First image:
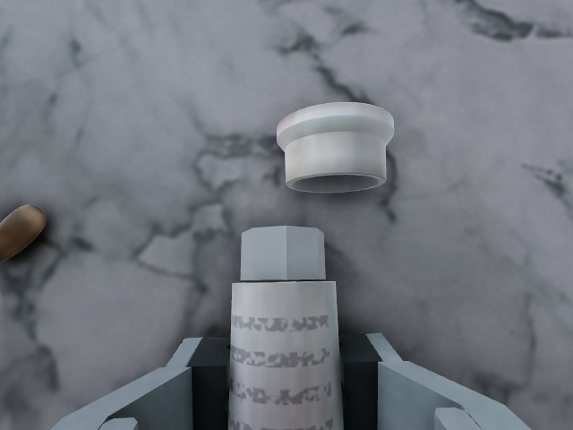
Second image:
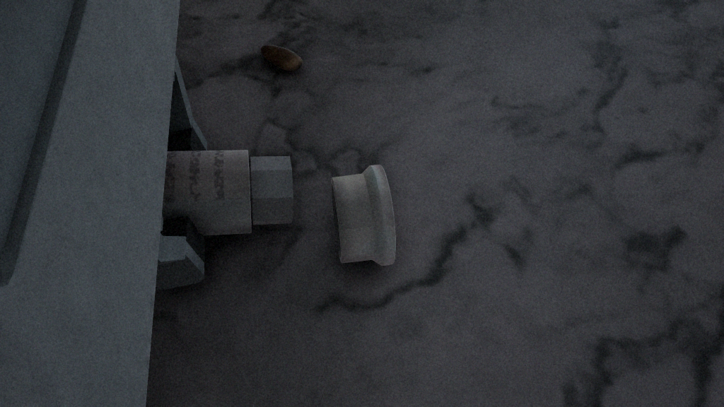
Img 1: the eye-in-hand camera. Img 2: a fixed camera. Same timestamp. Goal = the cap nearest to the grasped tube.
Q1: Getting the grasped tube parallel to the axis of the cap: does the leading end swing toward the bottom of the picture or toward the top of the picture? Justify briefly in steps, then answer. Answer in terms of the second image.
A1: Leading end at (290, 190)
30 mm back along its center line: (201, 193)
If it were straight, that would be at (203, 199)
The difference has a component of 6.5 px toward the top of the picture
At about 2.93 px/mm, that's 6.5 / 2.93 = 2.2 mm
Its rear end leans asin(2.2 / 30) = 4° that way, so its leading end points toward the bottom of the picture
So: Up

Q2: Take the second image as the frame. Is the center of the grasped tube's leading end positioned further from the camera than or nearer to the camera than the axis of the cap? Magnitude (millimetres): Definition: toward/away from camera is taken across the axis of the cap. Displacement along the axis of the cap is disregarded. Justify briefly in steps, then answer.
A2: The second image: leading end at (290, 190), cap at (335, 220)
The first image: leading end at (283, 232), cap at (334, 184)
Let g be the gap along the axis, d the offset away from the second image's camera, and s the offset downward in the second image
s ≈ -12.1 mm
In the second image it looks 14.5 mm out along the axis: 1.0 g + 0.05 d = 14.5
In the first image it looks -15.2 mm across the axis (right is positive): -0.72 d + 0.69 s = -15.2
Solving: g = 14.0 mm, d = 9.5 mm
So: Further, 9.5 mm

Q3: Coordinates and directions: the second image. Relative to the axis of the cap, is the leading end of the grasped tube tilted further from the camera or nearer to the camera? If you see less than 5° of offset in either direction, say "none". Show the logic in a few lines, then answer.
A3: Leading end at (290, 190)
30 mm back along its center line: (201, 193)
If it were straight, that would be at (203, 199)
The difference has a component of 2.3 px nearer to the camera
At about 0.65 px/mm, that's 2.3 / 0.65 = 3.5 mm
Its rear end leans asin(3.5 / 30) = 7° that way, so its leading end points further from the camera
So: Further
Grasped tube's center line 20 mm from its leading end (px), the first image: (284, 304)
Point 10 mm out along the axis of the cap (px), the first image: (335, 218)
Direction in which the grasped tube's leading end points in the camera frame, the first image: [-0.02, -0.97, 0.23]
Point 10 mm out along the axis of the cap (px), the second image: (306, 223)
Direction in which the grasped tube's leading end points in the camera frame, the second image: [0.97, -0.04, 0.22]
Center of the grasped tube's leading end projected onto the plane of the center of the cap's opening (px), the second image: (330, 185)
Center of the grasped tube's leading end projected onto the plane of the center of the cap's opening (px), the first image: (282, 185)
